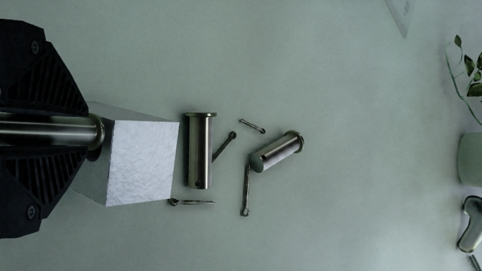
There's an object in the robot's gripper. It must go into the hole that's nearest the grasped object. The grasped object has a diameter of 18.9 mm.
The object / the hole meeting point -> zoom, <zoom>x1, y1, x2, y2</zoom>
<zoom>0, 30, 190, 220</zoom>
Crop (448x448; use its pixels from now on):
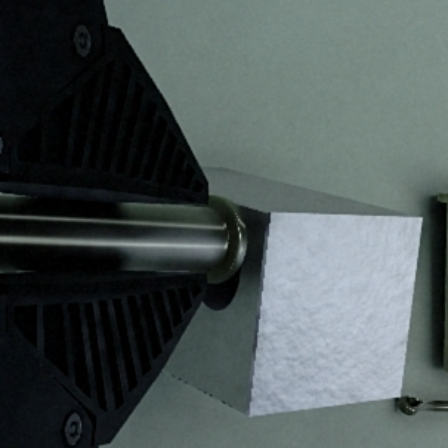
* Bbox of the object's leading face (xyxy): [188, 195, 248, 283]
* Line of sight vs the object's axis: 49°
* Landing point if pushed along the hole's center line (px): (238, 239)
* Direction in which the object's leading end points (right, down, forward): [0.51, 0.01, 0.86]
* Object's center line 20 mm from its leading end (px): (137, 237)
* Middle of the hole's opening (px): (216, 266)
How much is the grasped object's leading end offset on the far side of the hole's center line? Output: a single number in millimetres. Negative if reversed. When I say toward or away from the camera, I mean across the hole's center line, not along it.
-8.9
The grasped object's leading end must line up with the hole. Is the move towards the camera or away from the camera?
Away
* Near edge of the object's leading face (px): (248, 239)
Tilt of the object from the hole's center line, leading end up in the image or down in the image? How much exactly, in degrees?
1° down
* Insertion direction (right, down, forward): [0.66, 0.00, 0.75]
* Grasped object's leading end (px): (217, 239)
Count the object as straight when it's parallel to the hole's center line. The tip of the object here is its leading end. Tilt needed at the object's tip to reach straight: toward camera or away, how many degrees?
Toward, 11°
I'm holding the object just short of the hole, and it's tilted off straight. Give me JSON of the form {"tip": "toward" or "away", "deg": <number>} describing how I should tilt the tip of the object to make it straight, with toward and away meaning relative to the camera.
{"tip": "toward", "deg": 11}
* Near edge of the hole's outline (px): (240, 266)
